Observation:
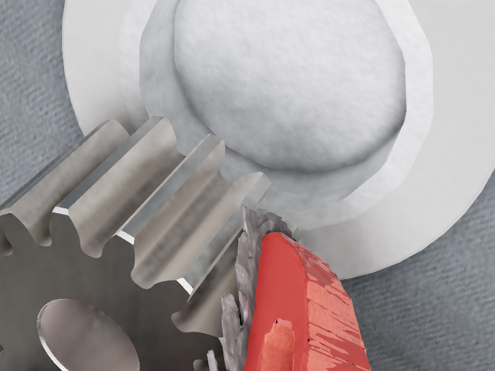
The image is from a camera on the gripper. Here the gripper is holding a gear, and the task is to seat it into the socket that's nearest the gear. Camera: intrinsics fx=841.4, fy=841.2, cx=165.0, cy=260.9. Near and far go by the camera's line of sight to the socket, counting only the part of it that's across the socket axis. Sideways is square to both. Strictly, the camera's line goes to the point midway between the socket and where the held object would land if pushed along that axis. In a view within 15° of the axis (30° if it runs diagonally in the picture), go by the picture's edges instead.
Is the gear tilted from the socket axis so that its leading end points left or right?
right
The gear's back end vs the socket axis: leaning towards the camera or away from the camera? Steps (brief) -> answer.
If it were straight, the gear would be seen about 40° from end-on
It's seen about 44° from end-on
Its back end leans 44 - 40 = 4° away from the camera, so its leading end points towards the camera
Final answer: away
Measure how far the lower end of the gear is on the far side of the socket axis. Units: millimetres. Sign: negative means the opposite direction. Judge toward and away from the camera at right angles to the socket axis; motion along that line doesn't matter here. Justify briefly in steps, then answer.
Leading end at [174, 241], socket at [264, 89]
Gap along the axis ≈ 22.0 mm
Pushed straight in, it lands at [224, 176]
Its miss has a component of 93.0 px away from the camera
Scale that way ≈ 5.26 px/mm
Offset = 93.0 / 5.26 = 17.7 mm
Final answer: 17.7
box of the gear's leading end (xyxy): [56, 114, 306, 350]
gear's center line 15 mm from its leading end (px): [126, 299]
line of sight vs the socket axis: 28 degrees
